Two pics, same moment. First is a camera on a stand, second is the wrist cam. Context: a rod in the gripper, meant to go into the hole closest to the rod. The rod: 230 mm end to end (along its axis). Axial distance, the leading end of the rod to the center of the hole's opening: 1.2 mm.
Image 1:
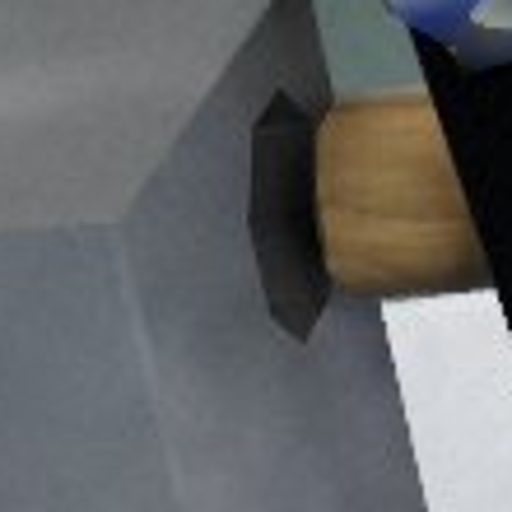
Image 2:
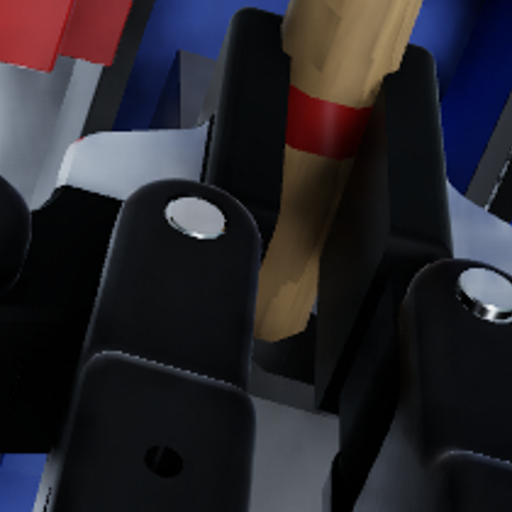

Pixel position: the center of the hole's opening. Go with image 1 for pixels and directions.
(291, 216)

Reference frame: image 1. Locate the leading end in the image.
(335, 196)

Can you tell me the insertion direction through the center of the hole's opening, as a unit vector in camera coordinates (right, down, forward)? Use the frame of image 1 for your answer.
[-0.95, 0.08, 0.29]

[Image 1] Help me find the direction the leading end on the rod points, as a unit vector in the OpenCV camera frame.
[-0.97, 0.07, 0.23]

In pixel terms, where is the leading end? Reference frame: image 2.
(248, 311)

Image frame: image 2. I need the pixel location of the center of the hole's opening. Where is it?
(287, 338)

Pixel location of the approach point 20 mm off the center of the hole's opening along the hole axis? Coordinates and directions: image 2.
(352, 188)

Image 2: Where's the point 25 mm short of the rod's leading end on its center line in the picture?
(316, 112)

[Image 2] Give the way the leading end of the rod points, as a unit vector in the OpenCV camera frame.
[-0.27, 0.91, 0.32]

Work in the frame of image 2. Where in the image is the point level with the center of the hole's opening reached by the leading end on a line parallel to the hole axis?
(244, 320)

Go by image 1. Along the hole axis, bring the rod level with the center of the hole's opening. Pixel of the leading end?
(316, 198)

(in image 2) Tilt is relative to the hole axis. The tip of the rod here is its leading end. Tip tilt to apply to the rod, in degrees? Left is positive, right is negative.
+3°

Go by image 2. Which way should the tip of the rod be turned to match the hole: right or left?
Left

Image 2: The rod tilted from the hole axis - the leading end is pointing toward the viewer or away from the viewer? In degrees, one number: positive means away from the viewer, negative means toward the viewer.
-1

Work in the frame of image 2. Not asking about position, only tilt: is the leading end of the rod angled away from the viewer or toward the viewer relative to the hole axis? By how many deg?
Toward, 1°

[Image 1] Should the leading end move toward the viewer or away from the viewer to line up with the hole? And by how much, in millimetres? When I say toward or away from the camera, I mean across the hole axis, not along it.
Toward, 5 mm

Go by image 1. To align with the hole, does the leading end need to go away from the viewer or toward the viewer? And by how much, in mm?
Toward, 5 mm
